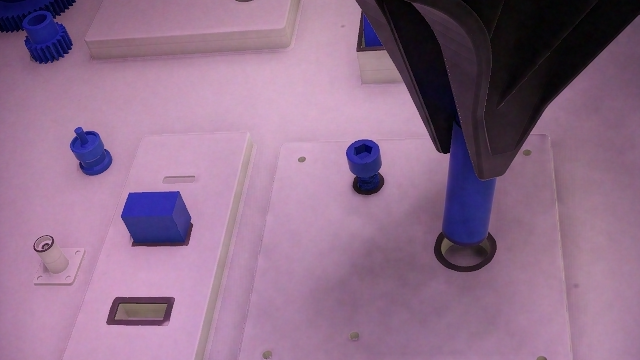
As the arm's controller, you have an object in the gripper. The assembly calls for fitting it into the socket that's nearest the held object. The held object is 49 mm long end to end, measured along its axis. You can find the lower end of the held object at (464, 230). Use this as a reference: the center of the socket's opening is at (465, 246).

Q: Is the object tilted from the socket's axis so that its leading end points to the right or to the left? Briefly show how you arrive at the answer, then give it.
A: Leading end at (464, 230)
20 mm back along its center line: (470, 188)
If it were straight, that would be at (462, 194)
The difference has a component of 8.3 px to the right
At about 3.05 px/mm, that's 8.3 / 3.05 = 2.7 mm
Its top leans asin(2.7 / 20) = 8° that way, so its leading end points to the left
Answer: left

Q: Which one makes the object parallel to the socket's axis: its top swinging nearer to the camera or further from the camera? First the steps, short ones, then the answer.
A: Leading end at (464, 230)
20 mm back along its center line: (470, 188)
If it were straight, that would be at (462, 194)
The difference has a component of 5.7 px further from the camera
At about 2.28 px/mm, that's 5.7 / 2.28 = 2.5 mm
Its top leans asin(2.5 / 20) = 7° that way, so its leading end points nearer to the camera
Answer: nearer

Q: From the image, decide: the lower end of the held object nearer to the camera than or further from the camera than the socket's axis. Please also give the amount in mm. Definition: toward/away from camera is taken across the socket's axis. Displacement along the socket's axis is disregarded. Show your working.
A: Leading end at (464, 230), socket at (465, 246)
Gap along the axis ≈ 9.5 mm
Pushed straight in, it lands at (465, 247)
Its miss has a component of 0.3 px nearer to the camera
Scale that way ≈ 2.24 px/mm
Offset = 0.3 / 2.24 = 0.1 mm
Answer: nearer, 0.1 mm

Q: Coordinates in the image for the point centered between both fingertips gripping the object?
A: (470, 164)

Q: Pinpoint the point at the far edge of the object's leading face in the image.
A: (463, 214)

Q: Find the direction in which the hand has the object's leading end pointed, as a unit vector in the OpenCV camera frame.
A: [0.02, 0.75, 0.66]

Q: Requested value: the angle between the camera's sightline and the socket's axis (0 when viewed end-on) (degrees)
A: 37°
